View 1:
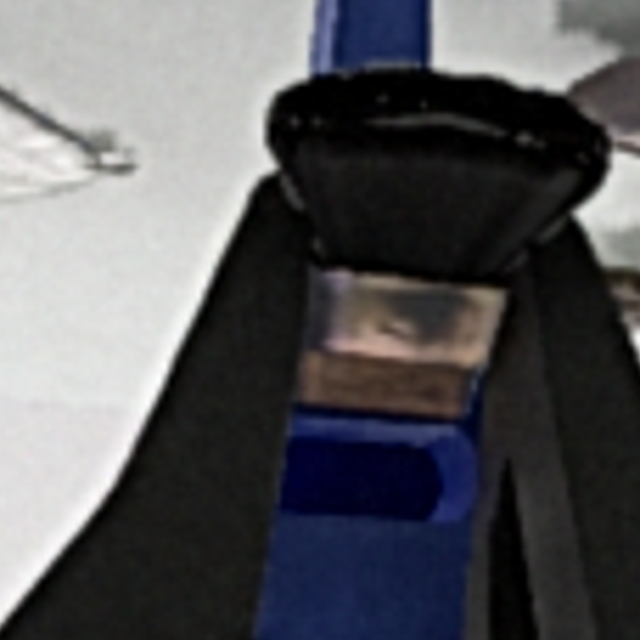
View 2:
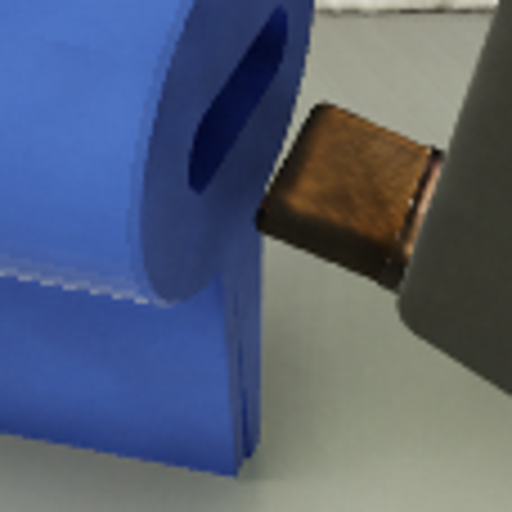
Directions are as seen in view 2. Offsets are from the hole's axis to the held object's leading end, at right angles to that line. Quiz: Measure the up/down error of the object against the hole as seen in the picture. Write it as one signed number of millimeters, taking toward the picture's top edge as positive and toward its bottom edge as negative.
-3.8 mm
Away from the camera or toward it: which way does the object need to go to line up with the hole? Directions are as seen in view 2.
toward
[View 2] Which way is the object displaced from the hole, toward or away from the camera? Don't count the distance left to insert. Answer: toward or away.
away
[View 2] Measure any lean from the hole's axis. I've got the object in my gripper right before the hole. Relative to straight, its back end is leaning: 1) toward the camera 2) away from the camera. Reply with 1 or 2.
2
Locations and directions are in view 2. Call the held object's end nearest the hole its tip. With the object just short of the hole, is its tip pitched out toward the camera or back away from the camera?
Out toward the camera
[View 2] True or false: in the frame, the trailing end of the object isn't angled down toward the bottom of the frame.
False
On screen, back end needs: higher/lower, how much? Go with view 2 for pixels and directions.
Higher, 12°
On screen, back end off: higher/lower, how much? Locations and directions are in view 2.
Lower, 12°
